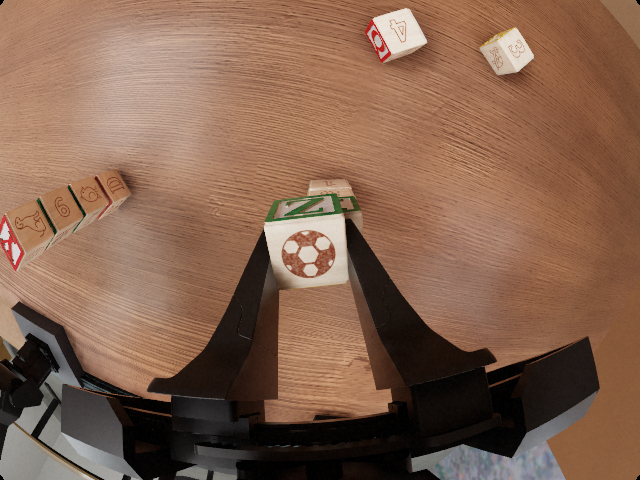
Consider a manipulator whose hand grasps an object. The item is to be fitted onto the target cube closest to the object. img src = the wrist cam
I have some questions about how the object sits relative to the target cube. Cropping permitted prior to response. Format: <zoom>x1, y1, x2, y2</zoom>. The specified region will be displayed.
<zoom>260, 90, 460, 290</zoom>
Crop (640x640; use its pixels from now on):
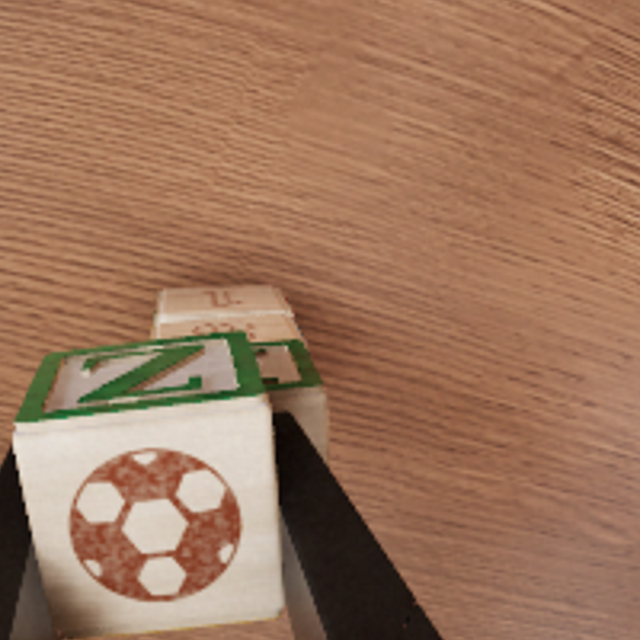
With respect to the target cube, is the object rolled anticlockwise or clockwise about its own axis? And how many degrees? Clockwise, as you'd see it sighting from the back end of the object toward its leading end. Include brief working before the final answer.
Across its leading end, its midline runs from (59, 447) to (256, 424)
Matched to the target cube, that would run from (59, 445) to (257, 427)
So it's rolled about 1° anticlockwise
=> anticlockwise, 1°
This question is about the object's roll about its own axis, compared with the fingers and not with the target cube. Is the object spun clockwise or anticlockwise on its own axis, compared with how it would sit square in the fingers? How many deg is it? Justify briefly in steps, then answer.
Across its leading end, its midline runs from (59, 447) to (256, 424)
Square in the fingers, that would run from (59, 447) to (256, 424)
So it's rolled about 0°
=> 0°
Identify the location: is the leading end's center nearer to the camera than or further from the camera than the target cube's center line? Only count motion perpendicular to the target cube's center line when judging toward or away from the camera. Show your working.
Leading end at (157, 436), target cube at (236, 486)
Gap along the axis ≈ 0.9 mm
Pushed straight on, it lands at (157, 433)
Its miss has a component of 57.0 px nearer to the camera
Scale that way ≈ 6.14 px/mm
Offset = 57.0 / 6.14 = 9.3 mm
=> nearer
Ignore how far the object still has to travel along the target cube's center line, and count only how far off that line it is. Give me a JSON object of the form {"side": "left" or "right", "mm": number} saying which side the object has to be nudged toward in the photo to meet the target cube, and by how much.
{"side": "right", "mm": 11.3}
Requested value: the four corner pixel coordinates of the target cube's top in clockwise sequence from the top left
(128, 402), (329, 384), (334, 562), (150, 579)
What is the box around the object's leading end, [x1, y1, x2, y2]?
[42, 328, 264, 534]
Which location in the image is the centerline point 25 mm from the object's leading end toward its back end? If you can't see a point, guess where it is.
(155, 511)
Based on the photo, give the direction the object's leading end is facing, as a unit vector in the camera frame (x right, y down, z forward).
[-0.02, -0.41, 0.91]
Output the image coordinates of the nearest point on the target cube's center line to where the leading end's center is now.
(236, 488)
